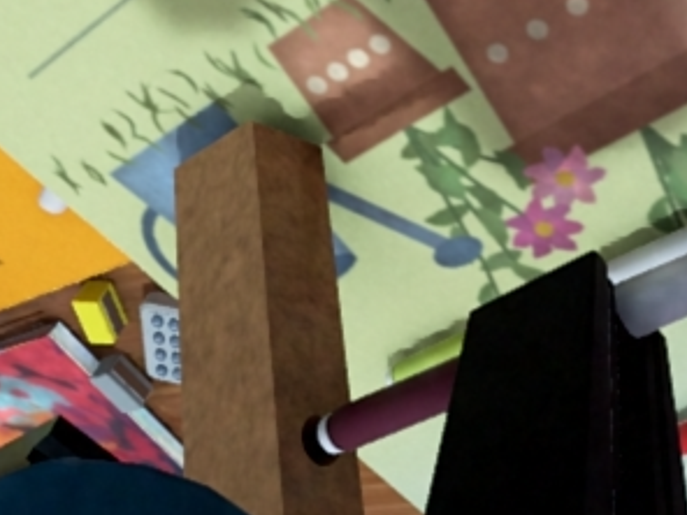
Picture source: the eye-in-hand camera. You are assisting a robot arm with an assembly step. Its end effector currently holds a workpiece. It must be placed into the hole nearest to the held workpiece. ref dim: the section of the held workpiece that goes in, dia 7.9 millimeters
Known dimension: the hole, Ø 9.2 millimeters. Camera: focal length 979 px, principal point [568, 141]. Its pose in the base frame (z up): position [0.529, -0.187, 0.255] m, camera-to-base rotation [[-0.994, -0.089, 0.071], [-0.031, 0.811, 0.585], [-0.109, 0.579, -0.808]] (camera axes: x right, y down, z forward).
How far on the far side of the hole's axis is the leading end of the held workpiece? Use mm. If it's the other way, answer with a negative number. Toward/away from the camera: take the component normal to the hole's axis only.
-2

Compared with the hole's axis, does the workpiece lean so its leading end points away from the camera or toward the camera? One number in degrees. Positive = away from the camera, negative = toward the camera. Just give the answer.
-4

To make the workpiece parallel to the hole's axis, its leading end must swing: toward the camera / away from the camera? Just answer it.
Away

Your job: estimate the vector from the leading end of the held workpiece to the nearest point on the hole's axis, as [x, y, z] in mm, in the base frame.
[-0.7, 1.0, -1.2]

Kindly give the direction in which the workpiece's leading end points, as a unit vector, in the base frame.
[0.82, 0.57, 0.05]

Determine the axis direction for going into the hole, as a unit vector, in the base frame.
[0.79, 0.61, 0.00]

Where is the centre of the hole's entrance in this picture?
[321, 440]

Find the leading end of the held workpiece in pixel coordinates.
[324, 437]

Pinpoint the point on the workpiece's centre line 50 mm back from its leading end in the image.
[563, 337]

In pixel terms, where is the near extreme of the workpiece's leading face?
[313, 442]

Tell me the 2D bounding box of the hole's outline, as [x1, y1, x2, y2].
[301, 414, 340, 466]

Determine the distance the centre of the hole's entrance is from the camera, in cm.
18.7 cm

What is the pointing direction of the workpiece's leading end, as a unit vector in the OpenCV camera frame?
[-0.84, 0.42, 0.35]

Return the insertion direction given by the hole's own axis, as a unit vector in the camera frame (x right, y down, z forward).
[-0.81, 0.42, 0.41]

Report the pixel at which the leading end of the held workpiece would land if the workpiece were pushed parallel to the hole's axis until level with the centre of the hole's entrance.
[314, 441]

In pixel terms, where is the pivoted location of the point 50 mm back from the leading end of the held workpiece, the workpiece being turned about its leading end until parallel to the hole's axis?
[553, 340]
